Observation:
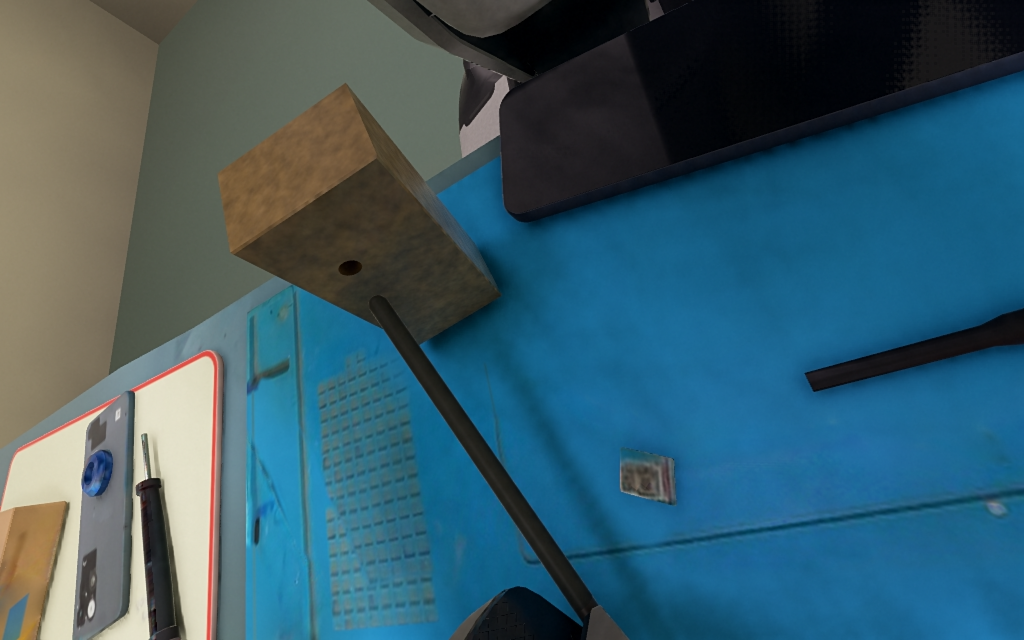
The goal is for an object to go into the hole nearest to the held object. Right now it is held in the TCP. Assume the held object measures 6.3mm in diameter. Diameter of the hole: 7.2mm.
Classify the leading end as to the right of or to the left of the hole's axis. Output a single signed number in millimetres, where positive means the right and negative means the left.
3.9
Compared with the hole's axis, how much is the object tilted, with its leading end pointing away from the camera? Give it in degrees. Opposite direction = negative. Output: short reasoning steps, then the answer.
If it were straight, the object would be seen about 55° from end-on
It's seen about 64° from end-on
Its tail end leans 64 - 55 = 9° further from the camera, so its leading end points nearer to the camera
Final answer: -9
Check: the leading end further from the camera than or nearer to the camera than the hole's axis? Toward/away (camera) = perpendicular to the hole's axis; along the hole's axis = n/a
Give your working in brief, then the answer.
Leading end at [373, 297], hole at [350, 268]
Gap along the axis ≈ 8.7 mm
Pushed straight in, it lands at [366, 276]
Its miss has a component of 12.6 px further from the camera
Scale that way ≈ 1.98 px/mm
Offset = 12.6 / 1.98 = 6.4 mm
Final answer: further
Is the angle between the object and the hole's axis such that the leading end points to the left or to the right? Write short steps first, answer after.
Leading end at [373, 297]
50 mm back along its center line: [461, 425]
If it were straight, that would be at [423, 440]
The difference has a component of 42.9 px to the right
At about 3.61 px/mm, that's 42.9 / 3.61 = 11.9 mm
Its tail end leans asin(11.9 / 50) = 14° that way, so its leading end points to the left
Final answer: left
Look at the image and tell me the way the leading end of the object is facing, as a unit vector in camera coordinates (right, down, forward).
[-0.60, -0.78, 0.21]
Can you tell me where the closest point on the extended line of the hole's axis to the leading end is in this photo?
[357, 289]
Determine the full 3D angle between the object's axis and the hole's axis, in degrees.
16
